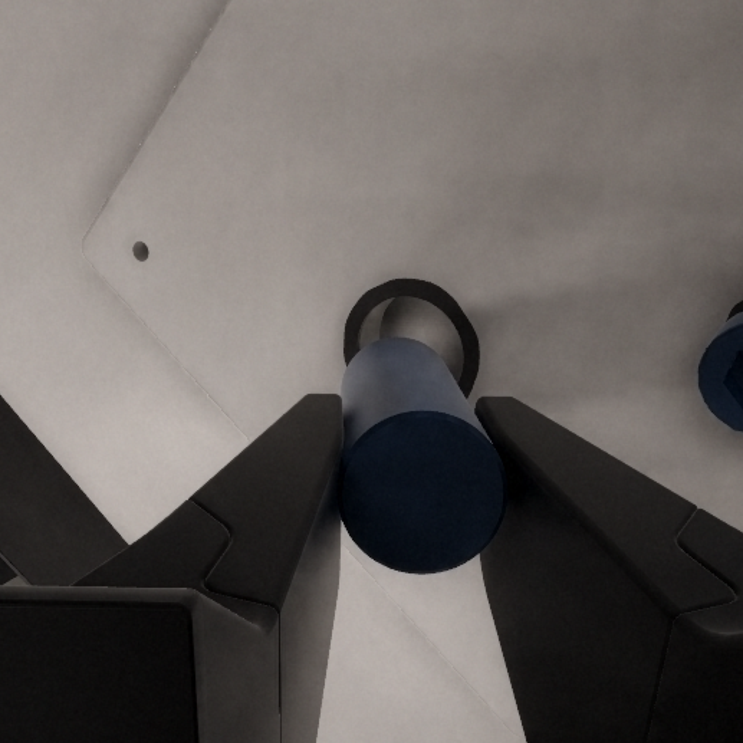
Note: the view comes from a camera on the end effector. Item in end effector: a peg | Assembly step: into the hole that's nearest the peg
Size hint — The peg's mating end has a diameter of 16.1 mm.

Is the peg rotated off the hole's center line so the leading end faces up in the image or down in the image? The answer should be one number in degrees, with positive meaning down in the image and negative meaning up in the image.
+8.0

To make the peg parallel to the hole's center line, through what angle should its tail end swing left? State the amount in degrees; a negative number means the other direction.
+26.4

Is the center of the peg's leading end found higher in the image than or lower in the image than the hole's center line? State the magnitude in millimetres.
lower, 4.0 mm

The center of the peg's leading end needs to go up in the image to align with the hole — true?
yes

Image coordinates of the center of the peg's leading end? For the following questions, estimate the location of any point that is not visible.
[396, 391]

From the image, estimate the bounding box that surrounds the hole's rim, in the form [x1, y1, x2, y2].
[357, 296, 463, 408]

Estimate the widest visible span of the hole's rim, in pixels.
115 px

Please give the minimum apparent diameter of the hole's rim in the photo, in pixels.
102 px

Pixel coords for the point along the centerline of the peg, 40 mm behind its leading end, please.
[415, 464]

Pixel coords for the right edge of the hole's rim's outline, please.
[464, 361]

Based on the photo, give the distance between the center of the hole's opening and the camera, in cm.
14.5 cm

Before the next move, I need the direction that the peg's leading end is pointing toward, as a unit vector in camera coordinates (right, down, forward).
[0.05, -0.19, 0.98]

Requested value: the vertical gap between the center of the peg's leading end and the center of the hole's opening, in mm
6.4 mm

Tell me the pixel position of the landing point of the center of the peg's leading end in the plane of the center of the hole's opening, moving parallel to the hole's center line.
[414, 379]
